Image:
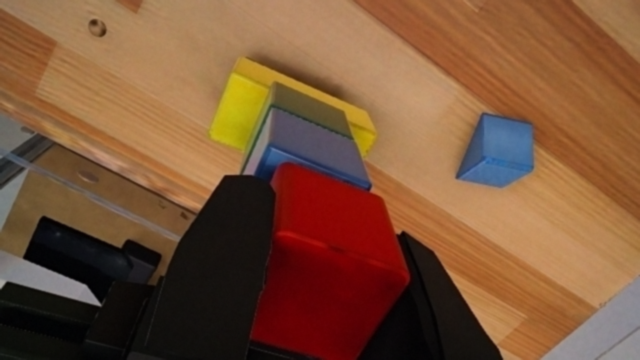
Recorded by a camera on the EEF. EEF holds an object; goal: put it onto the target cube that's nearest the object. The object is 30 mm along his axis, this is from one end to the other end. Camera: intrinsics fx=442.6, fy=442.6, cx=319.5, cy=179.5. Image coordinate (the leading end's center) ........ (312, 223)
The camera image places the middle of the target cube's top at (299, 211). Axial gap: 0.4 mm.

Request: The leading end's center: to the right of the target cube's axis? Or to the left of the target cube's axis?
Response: right
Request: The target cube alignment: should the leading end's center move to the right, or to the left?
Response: left
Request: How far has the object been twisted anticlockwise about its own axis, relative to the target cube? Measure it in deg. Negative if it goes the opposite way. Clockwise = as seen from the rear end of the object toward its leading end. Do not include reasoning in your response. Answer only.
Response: 1
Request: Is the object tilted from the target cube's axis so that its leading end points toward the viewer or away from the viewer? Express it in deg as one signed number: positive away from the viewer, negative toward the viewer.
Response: -1
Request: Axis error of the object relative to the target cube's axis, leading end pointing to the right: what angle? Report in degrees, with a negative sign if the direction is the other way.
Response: 0
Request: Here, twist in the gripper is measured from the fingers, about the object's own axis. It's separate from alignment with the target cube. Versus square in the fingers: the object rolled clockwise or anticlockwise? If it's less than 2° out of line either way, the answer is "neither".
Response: neither
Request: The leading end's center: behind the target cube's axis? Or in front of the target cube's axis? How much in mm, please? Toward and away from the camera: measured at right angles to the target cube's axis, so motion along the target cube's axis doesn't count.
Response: 3.6 mm behind
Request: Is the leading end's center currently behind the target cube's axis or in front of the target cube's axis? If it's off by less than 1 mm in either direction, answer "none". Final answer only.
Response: behind
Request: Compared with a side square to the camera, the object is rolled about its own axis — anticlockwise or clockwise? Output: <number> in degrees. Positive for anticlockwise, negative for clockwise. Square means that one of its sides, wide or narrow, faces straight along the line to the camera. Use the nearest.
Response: -27
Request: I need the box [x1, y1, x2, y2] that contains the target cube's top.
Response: [226, 142, 375, 270]
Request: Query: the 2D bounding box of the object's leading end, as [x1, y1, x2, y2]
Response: [240, 157, 388, 279]
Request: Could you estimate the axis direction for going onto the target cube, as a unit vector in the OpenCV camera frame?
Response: [-0.06, -0.45, 0.89]
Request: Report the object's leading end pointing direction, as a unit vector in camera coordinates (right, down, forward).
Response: [-0.05, -0.47, 0.88]
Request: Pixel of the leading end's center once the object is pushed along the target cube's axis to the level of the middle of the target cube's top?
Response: (312, 222)
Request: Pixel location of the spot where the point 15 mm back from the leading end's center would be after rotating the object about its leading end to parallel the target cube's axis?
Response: (315, 258)
